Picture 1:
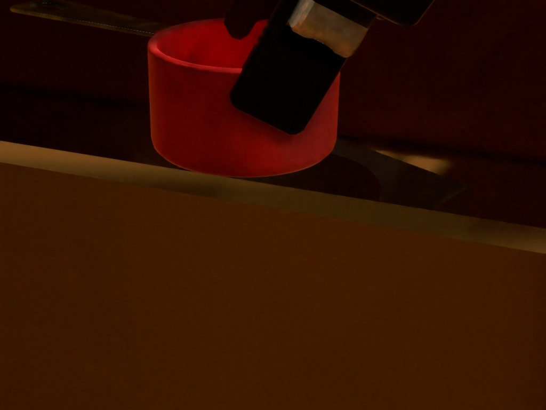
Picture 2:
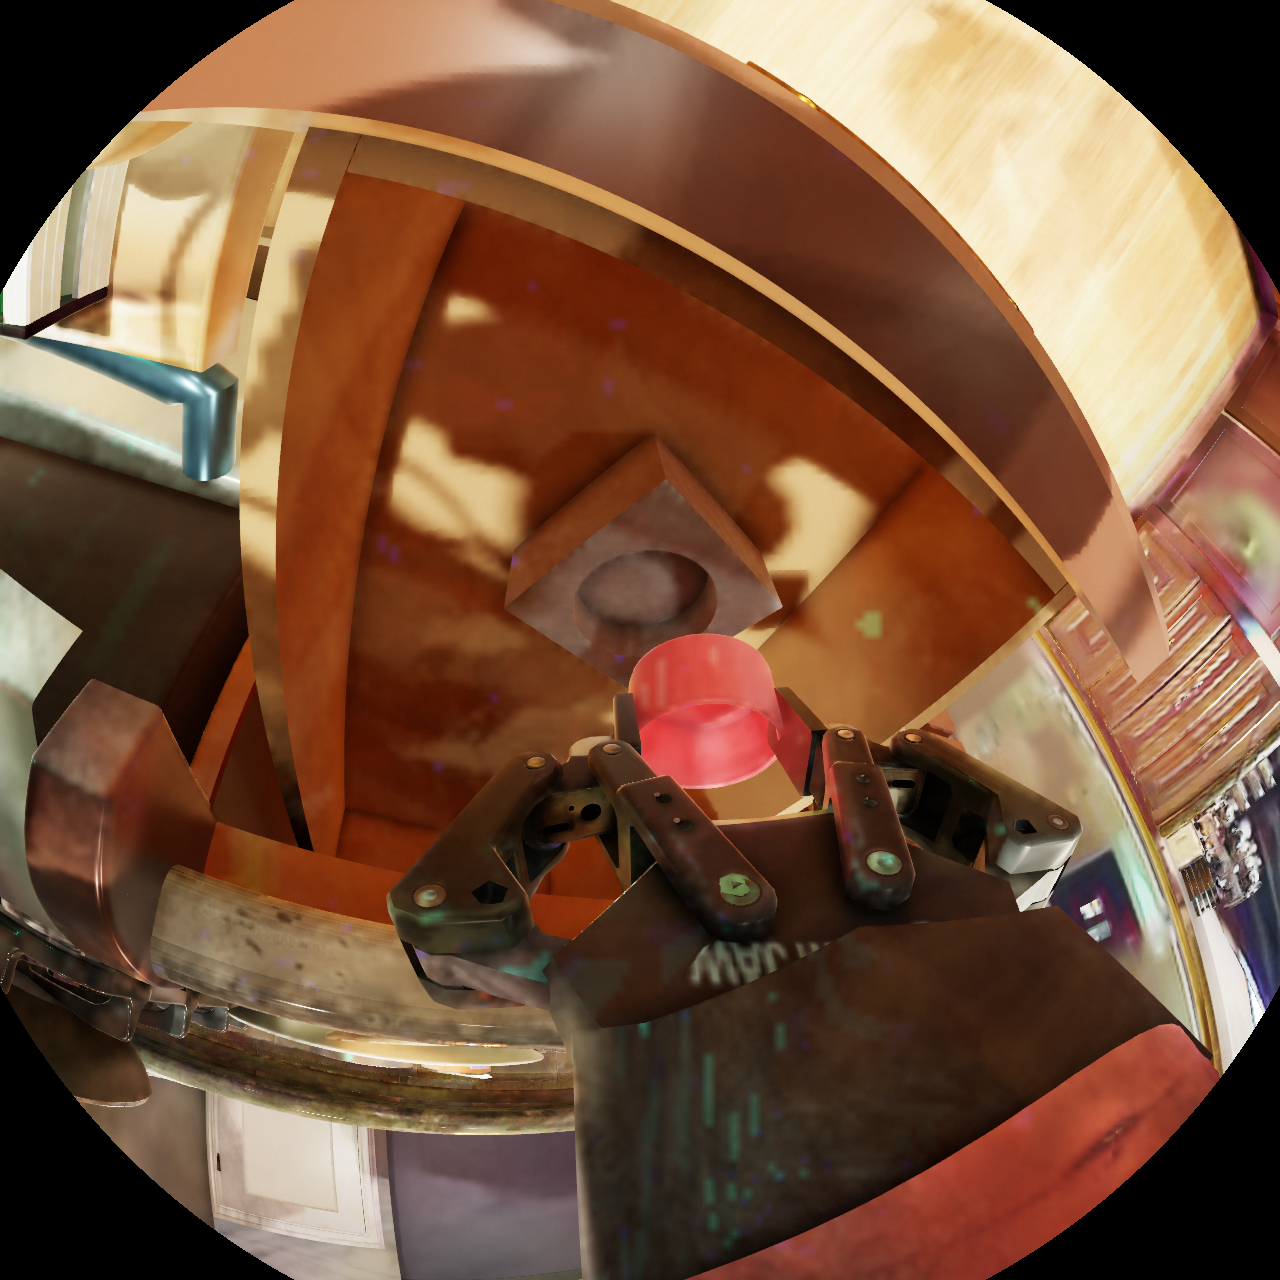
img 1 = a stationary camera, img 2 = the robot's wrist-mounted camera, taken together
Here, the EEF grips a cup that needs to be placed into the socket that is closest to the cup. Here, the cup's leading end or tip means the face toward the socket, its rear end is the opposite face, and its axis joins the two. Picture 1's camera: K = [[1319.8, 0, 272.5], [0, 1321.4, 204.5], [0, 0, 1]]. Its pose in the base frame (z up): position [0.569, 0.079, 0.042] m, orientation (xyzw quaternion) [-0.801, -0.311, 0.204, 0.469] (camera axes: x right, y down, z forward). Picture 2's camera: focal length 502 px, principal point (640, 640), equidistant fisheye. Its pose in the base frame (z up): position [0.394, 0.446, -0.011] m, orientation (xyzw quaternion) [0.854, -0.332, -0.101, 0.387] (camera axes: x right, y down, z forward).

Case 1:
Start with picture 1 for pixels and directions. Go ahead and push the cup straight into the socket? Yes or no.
No. Swing the cup's rear end 2.9 degrees to the left and 5.6 degrees toward the viewer, pivoting on its leading end. Move the cup 13.4 mm to the right and 19.3 mm away from the viewer. Then push it straight in.
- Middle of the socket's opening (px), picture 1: (290, 190)
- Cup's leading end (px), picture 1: (243, 147)
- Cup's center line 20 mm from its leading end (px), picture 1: (244, 80)
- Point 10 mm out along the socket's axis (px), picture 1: (289, 160)
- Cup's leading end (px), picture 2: (700, 680)
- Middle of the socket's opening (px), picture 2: (645, 608)
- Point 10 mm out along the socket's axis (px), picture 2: (648, 627)
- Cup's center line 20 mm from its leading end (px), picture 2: (704, 723)
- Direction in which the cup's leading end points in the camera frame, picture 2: [0.01, -0.69, 0.72]
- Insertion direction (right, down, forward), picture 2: [-0.08, -0.73, 0.68]
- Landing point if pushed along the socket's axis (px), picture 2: (690, 633)
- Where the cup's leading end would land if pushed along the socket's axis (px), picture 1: (247, 222)
